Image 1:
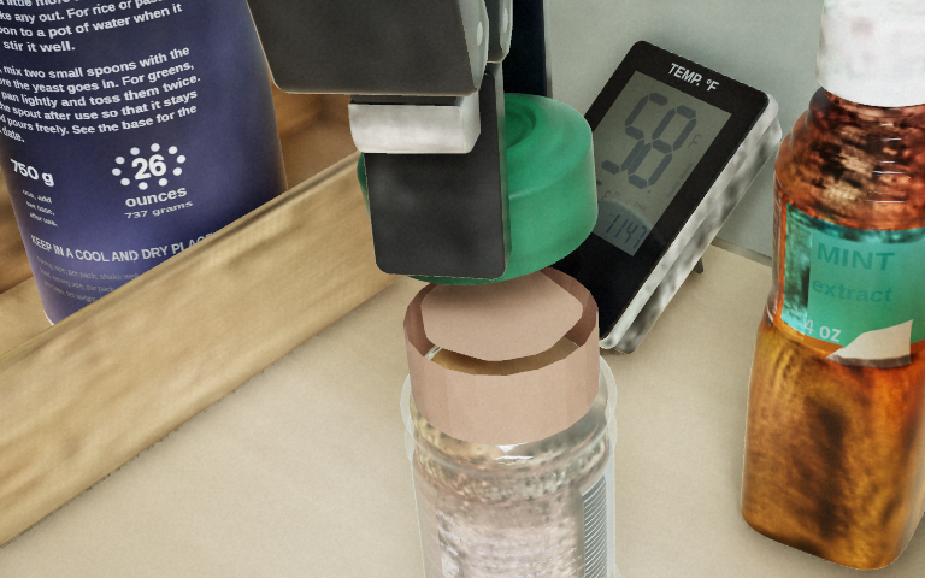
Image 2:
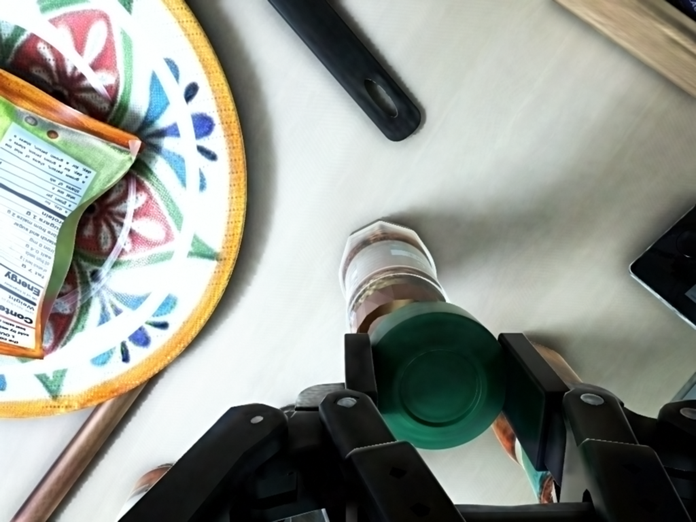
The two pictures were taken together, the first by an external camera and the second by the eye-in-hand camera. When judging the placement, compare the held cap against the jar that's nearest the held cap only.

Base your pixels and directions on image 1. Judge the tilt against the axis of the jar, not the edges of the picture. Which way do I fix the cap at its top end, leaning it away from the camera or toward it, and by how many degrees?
Toward the camera, 1.8°

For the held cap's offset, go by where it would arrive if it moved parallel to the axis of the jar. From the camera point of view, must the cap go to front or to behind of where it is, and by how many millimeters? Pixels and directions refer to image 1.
To front, 6 mm

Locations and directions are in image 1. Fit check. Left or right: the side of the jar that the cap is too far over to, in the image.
Left

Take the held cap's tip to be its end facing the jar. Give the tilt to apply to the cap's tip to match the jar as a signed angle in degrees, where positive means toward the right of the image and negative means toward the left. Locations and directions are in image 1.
-4.9°

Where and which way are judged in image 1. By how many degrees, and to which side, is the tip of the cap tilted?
4.9° to the right
